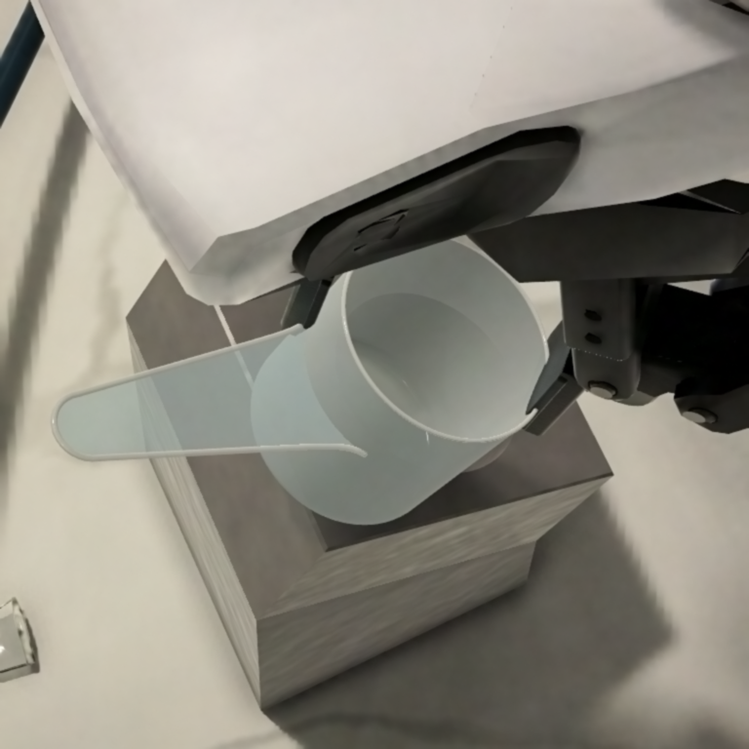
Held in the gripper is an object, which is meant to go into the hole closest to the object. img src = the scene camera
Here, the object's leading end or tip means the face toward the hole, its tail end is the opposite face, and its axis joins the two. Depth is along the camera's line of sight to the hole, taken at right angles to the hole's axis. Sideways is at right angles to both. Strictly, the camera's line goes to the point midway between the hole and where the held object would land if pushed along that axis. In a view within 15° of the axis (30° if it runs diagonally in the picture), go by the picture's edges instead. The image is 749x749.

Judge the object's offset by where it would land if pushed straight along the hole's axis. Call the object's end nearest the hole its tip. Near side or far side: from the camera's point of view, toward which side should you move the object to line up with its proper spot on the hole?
Far side

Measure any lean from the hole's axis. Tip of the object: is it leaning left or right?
Left.

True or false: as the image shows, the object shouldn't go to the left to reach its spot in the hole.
True

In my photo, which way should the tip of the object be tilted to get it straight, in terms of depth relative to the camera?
Toward the camera

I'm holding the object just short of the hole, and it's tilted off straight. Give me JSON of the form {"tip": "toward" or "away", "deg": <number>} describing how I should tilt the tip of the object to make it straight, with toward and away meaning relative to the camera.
{"tip": "toward", "deg": 2}
